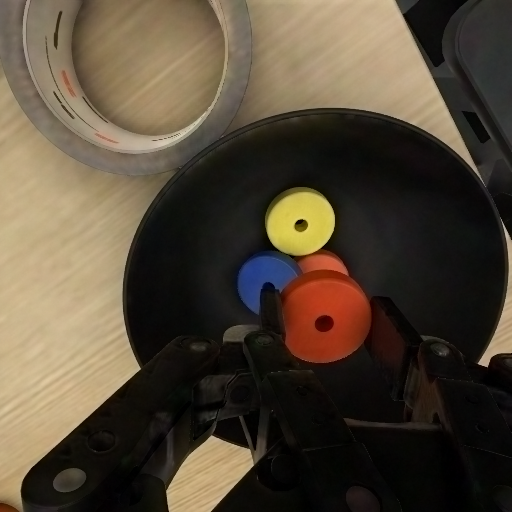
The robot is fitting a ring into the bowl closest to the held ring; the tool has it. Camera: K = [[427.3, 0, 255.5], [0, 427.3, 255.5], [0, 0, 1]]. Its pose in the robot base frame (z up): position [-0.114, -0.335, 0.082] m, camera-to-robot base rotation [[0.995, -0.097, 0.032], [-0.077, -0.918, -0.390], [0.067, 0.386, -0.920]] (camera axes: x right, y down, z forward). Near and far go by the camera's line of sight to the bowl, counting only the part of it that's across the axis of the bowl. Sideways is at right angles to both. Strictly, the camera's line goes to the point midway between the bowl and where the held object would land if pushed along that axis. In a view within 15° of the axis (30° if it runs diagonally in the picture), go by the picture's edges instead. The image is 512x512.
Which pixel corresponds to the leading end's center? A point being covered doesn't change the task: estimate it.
(319, 310)
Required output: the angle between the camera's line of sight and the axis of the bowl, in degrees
32
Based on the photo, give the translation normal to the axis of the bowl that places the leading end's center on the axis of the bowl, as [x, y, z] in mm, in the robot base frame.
[3.0, -9.5, 0.0]
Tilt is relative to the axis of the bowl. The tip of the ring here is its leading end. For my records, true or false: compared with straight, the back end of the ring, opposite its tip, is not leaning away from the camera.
True
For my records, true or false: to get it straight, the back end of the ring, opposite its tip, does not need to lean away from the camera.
False
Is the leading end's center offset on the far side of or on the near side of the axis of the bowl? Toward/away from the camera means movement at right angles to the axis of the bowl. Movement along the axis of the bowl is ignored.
near side
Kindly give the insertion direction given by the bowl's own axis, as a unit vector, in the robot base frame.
[0.00, 0.00, -1.00]
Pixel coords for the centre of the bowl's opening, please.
(320, 311)
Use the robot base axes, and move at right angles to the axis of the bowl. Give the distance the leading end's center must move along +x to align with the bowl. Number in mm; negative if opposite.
+3
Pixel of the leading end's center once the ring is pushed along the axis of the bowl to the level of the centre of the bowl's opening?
(312, 293)
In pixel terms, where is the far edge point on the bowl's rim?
(372, 439)
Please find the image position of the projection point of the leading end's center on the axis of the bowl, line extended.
(327, 329)
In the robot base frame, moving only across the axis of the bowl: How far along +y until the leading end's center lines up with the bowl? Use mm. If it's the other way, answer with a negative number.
-10
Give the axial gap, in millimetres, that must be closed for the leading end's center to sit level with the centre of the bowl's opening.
15 mm
